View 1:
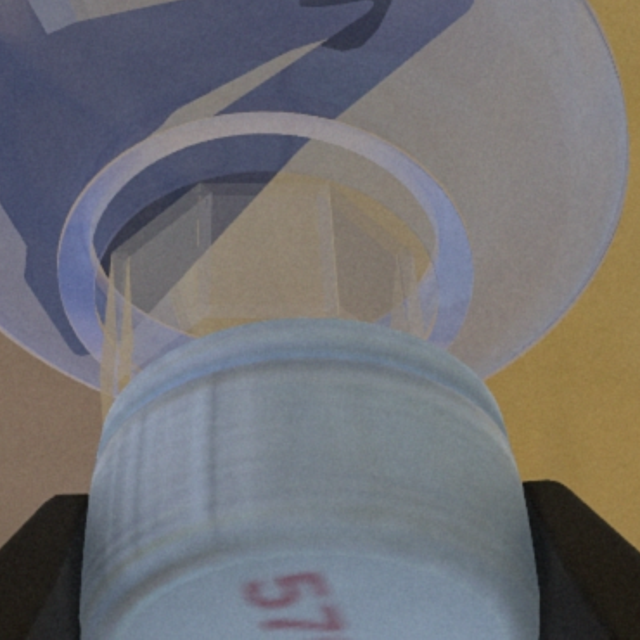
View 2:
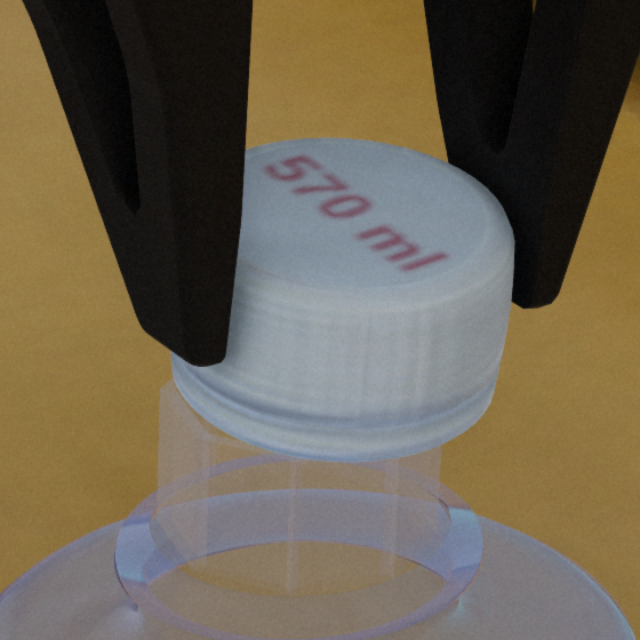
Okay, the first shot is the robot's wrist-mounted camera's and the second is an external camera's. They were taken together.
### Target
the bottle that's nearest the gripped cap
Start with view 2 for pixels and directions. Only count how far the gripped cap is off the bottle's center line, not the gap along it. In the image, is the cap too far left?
No

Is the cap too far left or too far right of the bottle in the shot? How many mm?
Right, 3 mm

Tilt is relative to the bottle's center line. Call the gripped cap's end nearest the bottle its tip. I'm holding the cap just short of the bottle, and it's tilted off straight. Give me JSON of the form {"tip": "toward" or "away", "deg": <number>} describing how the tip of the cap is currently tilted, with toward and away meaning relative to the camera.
{"tip": "away", "deg": 5}

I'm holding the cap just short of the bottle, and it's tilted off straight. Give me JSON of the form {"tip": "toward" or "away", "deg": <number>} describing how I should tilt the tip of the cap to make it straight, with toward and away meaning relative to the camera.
{"tip": "toward", "deg": 5}

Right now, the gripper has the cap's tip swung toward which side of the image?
Left

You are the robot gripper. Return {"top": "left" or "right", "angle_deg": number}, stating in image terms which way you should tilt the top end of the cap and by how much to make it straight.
{"top": "left", "angle_deg": 2}
